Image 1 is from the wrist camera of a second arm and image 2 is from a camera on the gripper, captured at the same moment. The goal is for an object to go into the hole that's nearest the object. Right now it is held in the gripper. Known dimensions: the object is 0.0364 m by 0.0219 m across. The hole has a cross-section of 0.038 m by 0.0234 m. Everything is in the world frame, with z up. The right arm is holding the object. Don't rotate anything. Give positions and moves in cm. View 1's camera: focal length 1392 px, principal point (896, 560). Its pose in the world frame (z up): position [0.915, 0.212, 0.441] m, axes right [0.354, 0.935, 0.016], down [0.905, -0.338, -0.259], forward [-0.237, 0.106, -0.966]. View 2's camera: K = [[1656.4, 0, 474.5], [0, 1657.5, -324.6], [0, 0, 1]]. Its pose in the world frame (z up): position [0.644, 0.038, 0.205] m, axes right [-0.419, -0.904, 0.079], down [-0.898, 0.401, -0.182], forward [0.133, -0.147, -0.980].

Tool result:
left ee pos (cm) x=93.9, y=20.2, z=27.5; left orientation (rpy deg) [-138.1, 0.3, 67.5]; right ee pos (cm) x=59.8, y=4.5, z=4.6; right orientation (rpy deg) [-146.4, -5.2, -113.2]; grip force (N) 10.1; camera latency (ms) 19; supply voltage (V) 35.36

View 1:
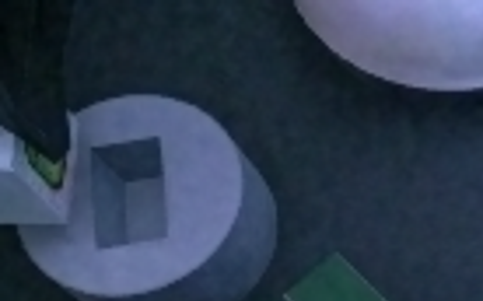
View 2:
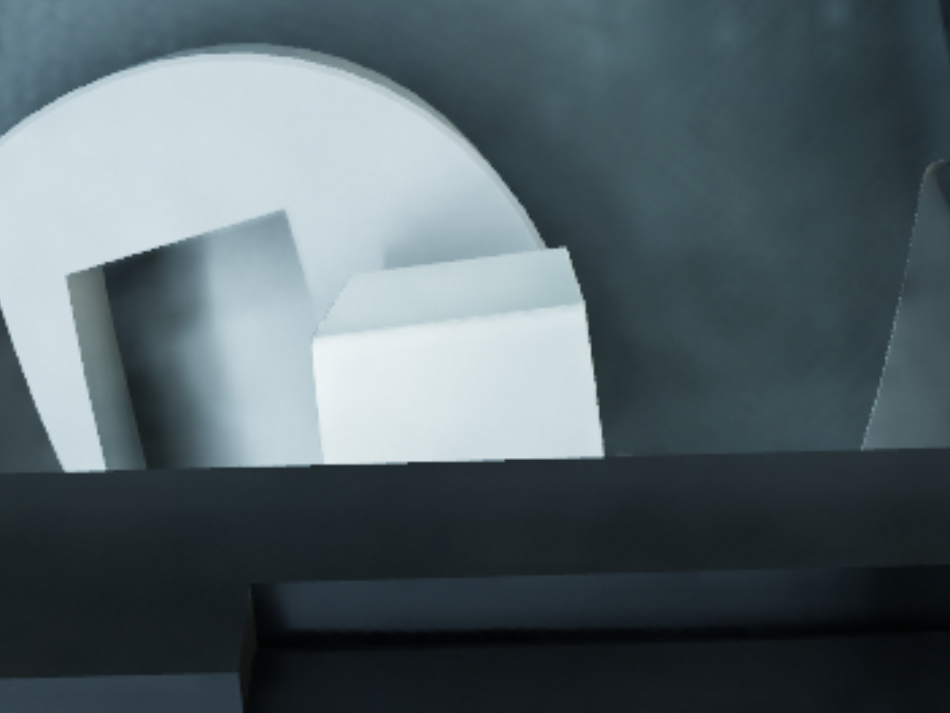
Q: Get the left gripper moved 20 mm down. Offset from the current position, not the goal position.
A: x=0.0, y=0.0, z=-2.0
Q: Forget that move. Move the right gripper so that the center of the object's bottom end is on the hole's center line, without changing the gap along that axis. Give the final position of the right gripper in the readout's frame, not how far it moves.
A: x=60.9, y=6.7, z=4.6
